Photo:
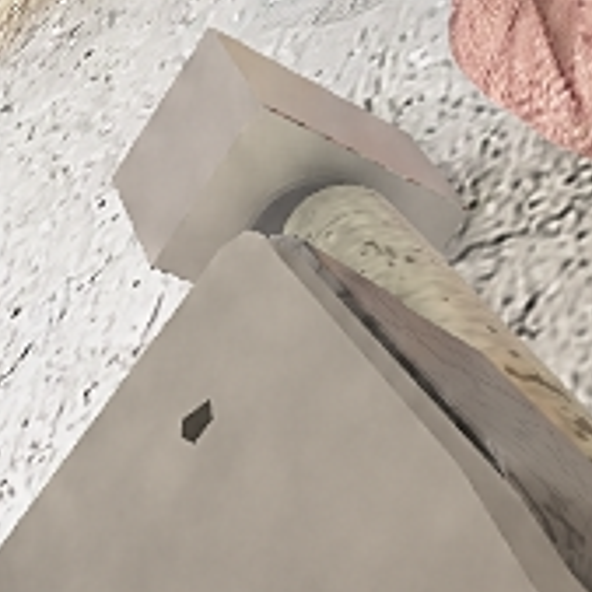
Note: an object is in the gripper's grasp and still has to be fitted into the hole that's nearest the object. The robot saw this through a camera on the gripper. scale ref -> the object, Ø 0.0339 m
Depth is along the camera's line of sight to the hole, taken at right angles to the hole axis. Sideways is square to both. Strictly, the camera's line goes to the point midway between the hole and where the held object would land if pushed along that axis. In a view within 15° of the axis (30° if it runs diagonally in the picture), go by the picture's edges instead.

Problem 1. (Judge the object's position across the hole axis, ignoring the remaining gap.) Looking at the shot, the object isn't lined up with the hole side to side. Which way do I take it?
Left

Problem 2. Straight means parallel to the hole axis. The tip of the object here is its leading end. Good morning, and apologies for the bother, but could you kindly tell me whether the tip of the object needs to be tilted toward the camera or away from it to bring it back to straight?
Toward

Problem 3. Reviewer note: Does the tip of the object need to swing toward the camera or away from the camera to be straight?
The tip needs to swing 13° toward the camera.
